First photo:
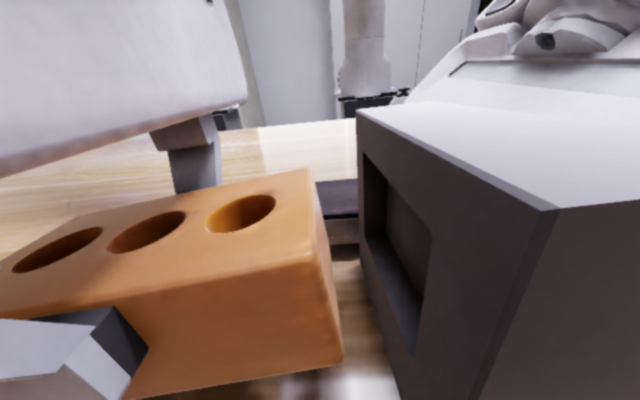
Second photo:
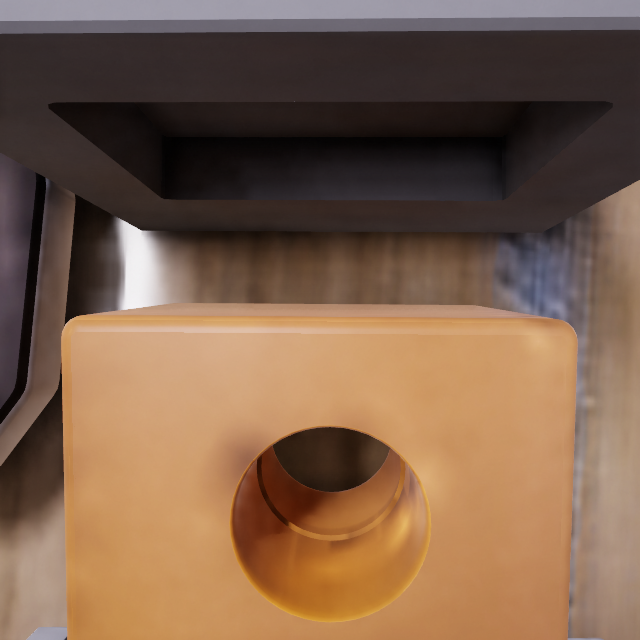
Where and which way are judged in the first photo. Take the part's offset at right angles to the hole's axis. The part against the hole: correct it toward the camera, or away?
toward the camera
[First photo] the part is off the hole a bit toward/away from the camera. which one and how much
away, 2.1 mm
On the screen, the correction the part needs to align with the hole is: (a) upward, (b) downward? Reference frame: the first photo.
(a) upward
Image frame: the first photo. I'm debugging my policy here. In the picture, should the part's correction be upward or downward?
Upward
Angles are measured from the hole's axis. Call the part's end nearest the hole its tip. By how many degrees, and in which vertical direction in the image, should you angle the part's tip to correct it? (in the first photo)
4° down
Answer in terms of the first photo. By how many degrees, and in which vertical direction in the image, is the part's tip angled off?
4° up
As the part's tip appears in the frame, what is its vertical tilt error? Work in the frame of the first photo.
Tip tilted up
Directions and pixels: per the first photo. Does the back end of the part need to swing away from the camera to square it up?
No
